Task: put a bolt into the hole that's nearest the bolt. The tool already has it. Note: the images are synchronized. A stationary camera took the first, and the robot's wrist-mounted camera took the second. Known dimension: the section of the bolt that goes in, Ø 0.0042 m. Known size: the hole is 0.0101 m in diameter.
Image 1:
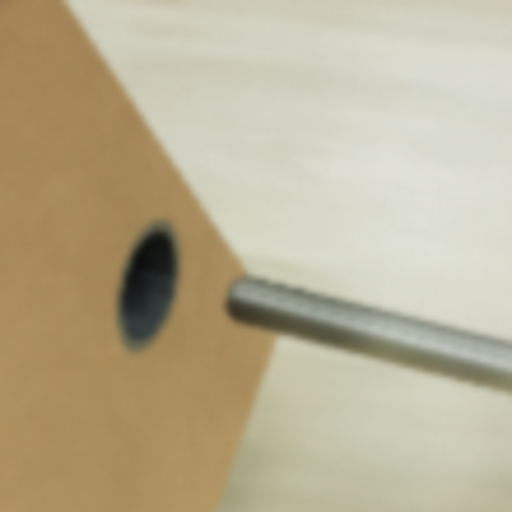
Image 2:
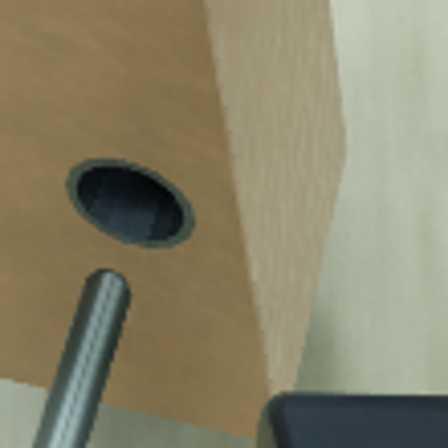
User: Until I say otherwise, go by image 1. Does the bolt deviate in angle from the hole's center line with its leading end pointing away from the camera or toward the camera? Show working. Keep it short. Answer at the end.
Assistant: If it were straight, the bolt would be seen about 68° from end-on
It's seen about 71° from end-on
Its rear end leans 71 - 68 = 3° away from the camera, so its leading end points toward the camera
=> Toward

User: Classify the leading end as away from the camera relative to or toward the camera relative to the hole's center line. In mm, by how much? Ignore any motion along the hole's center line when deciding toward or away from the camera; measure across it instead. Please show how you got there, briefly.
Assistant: Image 1: leading end at (232, 296), hole at (149, 286)
Image 2: leading end at (111, 278), hole at (129, 203)
Let g be the gap along the axis, d the offset away from image 1's camera, and s the offset downward in image 1
s ≈ -0.8 mm
In image 1 it looks 7.2 mm out along the axis: 0.9 g + 0.43 d = 7.2
In image 2 it looks 0.5 mm across the axis (right is positive): 0.61 d - 0.8 s = 0.5
Solving: g = 8.1 mm, d = -0.2 mm
=> Toward, 0.2 mm

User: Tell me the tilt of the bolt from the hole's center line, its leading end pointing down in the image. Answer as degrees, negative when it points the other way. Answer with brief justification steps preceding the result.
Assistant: Leading end at (232, 296)
20 mm back along its center line: (451, 353)
If it were straight, that would be at (450, 344)
The difference has a component of 8.2 px down in the image
At about 11.97 px/mm, that's 8.2 / 11.97 = 0.7 mm
Its rear end leans asin(0.7 / 20) = 2° that way, so its leading end points up in the image
=> -2

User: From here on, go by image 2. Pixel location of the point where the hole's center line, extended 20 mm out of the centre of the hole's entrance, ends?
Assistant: (64, 404)

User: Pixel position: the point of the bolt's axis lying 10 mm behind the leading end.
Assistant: (78, 386)

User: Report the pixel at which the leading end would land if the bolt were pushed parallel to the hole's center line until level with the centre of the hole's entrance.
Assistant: (136, 202)

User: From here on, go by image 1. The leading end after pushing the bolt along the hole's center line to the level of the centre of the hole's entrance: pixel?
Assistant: (150, 277)
